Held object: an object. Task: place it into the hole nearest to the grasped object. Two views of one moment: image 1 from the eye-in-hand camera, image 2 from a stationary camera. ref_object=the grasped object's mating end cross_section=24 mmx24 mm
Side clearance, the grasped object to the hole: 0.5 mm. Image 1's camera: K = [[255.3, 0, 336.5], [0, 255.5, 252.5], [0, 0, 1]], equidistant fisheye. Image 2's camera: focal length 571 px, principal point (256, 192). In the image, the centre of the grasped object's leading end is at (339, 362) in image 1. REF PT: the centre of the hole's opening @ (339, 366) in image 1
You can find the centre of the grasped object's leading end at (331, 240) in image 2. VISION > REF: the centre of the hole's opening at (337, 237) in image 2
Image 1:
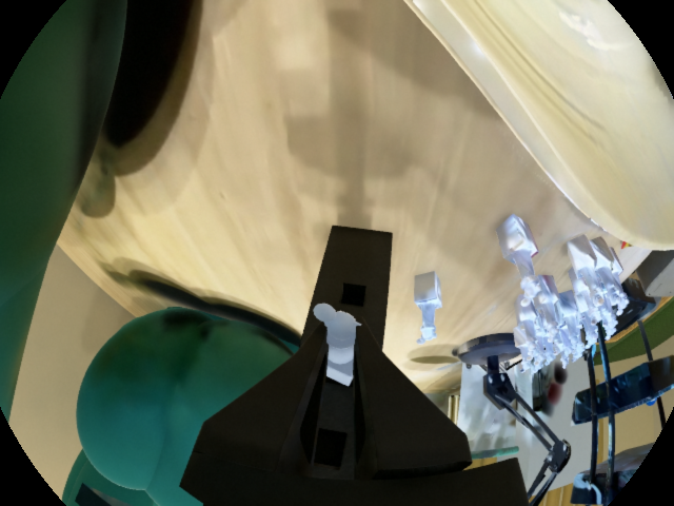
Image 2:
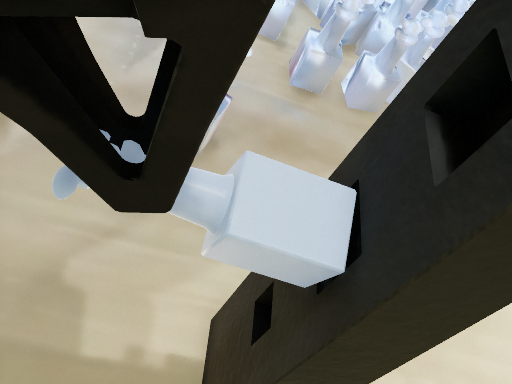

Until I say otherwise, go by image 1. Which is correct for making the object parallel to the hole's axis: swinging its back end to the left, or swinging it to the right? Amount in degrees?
Left, 1.2 degrees
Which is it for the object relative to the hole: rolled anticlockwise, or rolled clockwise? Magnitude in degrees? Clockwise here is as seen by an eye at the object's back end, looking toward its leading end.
Clockwise, 15.7 degrees
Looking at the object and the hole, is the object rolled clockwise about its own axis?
Yes
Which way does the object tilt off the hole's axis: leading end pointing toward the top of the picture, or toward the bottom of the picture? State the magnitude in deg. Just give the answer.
Up, 1.0 degrees
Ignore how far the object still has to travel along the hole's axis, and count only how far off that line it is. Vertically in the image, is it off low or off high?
High
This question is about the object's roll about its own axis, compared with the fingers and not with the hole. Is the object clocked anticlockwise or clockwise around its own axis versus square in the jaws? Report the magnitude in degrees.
Clockwise, 22.9 degrees
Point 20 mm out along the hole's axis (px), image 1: (339, 358)
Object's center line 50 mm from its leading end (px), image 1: (341, 338)
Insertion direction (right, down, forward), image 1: [0.02, 0.63, 0.78]
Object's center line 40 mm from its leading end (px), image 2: (197, 196)
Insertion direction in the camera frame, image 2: [0.92, 0.29, 0.25]
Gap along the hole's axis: 1 mm
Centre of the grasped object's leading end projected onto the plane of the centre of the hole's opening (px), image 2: (333, 241)
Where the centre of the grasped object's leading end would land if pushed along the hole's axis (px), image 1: (339, 363)
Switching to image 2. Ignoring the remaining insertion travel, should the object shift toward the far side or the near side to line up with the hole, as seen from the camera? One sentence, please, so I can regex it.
It should shift toward the near side.
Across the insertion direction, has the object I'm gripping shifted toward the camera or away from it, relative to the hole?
It has shifted away from the camera.
